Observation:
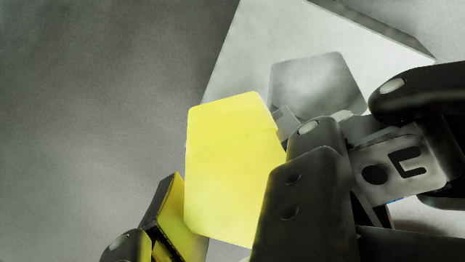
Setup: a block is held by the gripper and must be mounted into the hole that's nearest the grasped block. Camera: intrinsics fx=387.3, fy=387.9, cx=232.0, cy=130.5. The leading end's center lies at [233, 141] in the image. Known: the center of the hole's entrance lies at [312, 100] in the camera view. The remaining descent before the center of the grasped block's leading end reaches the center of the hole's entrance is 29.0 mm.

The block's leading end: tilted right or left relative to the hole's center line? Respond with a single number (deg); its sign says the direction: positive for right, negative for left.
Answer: -16

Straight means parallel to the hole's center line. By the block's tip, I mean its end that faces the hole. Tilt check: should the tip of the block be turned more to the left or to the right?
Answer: right

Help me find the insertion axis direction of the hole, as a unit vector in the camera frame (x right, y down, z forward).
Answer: [0.21, -0.42, 0.88]

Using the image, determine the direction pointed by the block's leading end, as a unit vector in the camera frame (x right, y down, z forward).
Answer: [-0.09, -0.36, 0.93]

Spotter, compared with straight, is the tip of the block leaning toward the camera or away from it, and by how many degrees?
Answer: Away from the camera, 8°

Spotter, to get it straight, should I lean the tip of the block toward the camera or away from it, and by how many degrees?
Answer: Toward the camera, 8°

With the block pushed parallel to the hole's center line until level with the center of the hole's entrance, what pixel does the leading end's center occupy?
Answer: [247, 112]

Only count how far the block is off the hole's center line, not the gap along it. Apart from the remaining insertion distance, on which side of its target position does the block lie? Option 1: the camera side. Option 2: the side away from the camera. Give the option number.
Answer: 2

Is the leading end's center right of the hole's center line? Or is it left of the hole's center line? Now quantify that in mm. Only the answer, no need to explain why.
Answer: 25 mm left

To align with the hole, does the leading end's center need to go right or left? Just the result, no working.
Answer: right
